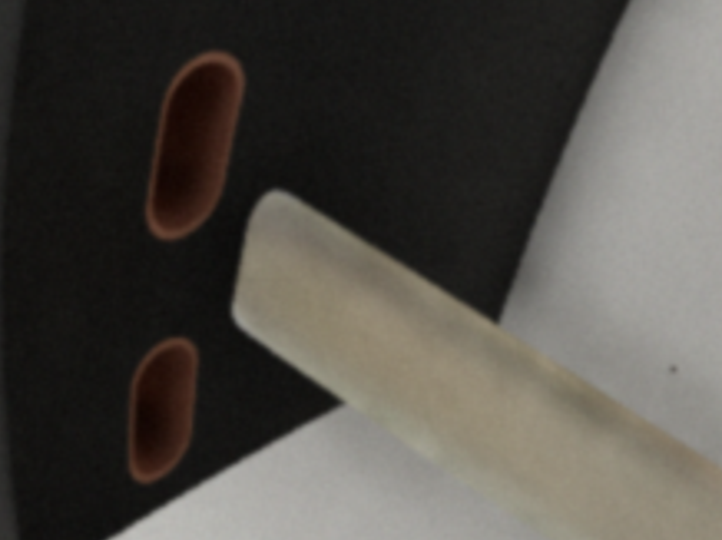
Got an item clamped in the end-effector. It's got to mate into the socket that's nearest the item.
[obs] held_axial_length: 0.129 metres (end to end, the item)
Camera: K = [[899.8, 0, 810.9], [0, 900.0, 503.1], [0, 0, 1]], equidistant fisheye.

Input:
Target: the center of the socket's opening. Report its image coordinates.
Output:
(194, 148)
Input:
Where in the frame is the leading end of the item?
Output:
(254, 255)
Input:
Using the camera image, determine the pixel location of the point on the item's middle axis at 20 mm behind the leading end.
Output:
(427, 373)
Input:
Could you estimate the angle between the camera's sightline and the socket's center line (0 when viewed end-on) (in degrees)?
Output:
44
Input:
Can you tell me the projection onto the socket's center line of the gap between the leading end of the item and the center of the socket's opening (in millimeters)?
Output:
8.2
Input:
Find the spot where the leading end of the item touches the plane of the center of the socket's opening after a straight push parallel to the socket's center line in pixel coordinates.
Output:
(199, 216)
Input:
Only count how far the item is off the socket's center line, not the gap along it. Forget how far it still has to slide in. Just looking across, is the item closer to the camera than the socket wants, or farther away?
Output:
farther away
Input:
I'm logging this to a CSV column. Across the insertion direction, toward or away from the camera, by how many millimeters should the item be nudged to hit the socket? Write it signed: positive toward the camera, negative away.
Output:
5.6
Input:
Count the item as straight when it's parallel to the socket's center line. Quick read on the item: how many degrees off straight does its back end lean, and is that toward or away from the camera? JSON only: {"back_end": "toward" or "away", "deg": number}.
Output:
{"back_end": "away", "deg": 3}
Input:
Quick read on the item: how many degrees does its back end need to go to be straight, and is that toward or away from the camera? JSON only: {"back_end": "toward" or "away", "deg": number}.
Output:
{"back_end": "toward", "deg": 3}
